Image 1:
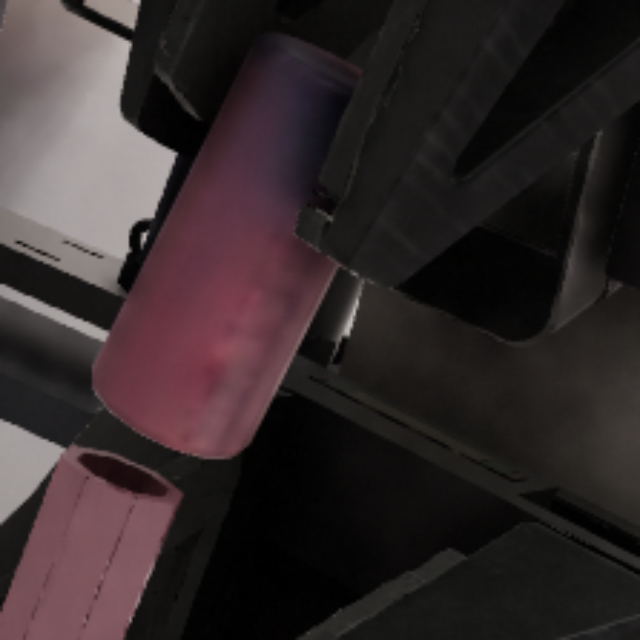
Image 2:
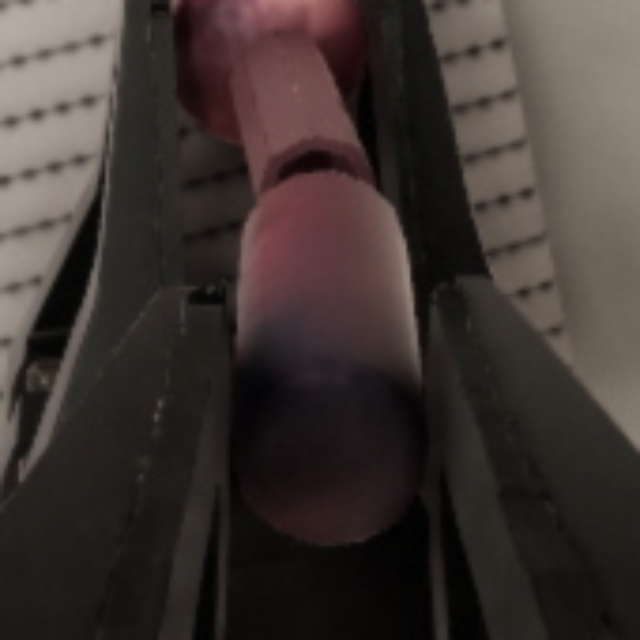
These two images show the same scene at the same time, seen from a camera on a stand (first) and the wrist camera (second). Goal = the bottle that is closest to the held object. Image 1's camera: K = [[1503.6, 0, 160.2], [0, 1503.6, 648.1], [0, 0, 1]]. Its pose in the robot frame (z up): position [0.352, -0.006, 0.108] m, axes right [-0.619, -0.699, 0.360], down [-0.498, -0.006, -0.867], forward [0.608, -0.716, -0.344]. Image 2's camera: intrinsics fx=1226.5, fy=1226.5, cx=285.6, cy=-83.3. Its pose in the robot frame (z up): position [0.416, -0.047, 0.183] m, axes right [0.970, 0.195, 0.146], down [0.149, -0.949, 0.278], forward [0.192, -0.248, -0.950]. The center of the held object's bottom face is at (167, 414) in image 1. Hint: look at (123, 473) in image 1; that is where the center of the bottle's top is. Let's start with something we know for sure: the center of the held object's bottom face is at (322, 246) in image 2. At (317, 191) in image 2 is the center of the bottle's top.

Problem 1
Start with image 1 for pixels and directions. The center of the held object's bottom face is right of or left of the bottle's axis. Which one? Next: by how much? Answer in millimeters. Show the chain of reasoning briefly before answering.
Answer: Leading end at (167, 414), bottle at (123, 473)
Gap along the axis ≈ 6.3 mm
Pushed straight on, it lands at (142, 476)
Its miss has a component of 19.3 px right
Scale that way ≈ 10.7 px/mm
Offset = 19.3 / 10.7 = 1.8 mm
So: right, 1.8 mm
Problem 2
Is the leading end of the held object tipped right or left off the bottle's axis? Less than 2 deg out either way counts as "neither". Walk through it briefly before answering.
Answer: Leading end at (167, 414)
30 mm back along its center line: (318, 110)
If it were straight, that would be at (293, 93)
The difference has a component of 28.9 px right
At about 11.85 px/mm, that's 28.9 / 11.85 = 2.4 mm
Its tail end leans asin(2.4 / 30) = 5° that way, so its leading end points left
So: left
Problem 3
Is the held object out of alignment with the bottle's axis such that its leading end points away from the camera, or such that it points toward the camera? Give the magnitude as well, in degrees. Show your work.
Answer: If it were straight, the held object would be seen about 78° from end-on
It's seen about 69° from end-on
Its tail end leans 78 - 69 = 9° toward the camera, so its leading end points away from the camera
So: away, 9 deg
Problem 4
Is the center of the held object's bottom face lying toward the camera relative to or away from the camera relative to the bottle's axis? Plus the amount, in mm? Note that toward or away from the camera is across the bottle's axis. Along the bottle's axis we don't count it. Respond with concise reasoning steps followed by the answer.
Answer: Image 1: leading end at (167, 414), bottle at (123, 473)
Image 2: leading end at (322, 246), bottle at (317, 191)
Let g be the gap along the axis, d the offset away from image 1's camera, and s the offset to the right in image 1
s ≈ 1.8 mm
In image 1 it looks 6.6 mm out along the axis: 0.97 g + 0.25 d = 6.6
In image 2 it looks 5.2 mm out along the axis: 0.51 g + 0.83 d + 0.23 s = 5.2
Solving: g = 6.3 mm, d = 1.9 mm
So: away, 1.9 mm
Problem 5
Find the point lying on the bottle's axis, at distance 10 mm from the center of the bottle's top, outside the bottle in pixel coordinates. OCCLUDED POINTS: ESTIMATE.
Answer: (161, 373)
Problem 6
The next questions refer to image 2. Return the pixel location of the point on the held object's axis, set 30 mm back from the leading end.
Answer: (329, 430)
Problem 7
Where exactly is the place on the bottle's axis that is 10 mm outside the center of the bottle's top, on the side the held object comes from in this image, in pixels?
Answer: (335, 243)
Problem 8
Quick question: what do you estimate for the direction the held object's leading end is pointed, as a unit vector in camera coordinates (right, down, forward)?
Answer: [0.01, -0.19, 0.98]
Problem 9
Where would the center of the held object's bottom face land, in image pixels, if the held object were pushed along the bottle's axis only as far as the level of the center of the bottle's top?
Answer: (312, 213)
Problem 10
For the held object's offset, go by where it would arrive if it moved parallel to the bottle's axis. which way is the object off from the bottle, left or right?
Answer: left
